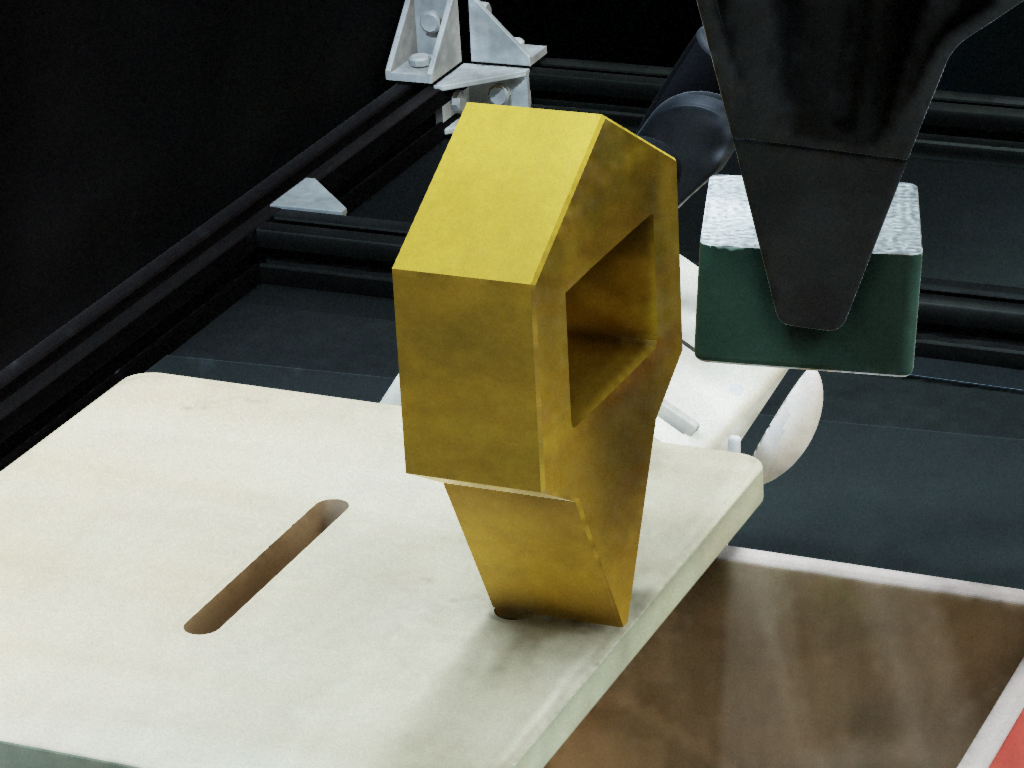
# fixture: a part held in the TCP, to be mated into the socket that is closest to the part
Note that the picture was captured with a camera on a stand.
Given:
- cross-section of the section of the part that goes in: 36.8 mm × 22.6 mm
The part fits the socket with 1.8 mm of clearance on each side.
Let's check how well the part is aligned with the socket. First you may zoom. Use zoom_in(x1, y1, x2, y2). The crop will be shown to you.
zoom_in(350, 0, 930, 580)
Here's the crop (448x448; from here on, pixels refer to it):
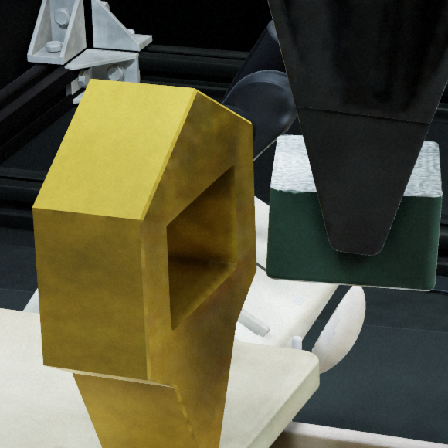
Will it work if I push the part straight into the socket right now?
No. Swing the part's rear end 3 deg down in the image and 19 deg towards the camera, pivoting on its leading end. Move the part 0.011 m down in the image and 0.002 m away from the camera. Then guide it straight in.
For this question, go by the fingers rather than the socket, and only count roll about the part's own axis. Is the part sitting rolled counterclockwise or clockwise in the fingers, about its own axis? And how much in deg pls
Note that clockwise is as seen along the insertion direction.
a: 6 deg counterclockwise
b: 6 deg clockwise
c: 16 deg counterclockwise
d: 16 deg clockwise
a
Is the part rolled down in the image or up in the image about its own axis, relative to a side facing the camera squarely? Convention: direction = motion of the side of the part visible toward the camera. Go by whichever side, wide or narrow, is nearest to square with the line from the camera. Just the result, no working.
down
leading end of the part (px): (270, 206)
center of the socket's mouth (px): (203, 246)
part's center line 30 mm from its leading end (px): (404, 213)
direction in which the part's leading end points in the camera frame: [-1.00, -0.06, 0.08]
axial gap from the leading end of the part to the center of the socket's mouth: 0.016 m
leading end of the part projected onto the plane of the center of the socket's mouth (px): (205, 198)
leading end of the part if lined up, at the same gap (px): (268, 254)
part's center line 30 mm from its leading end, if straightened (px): (398, 220)
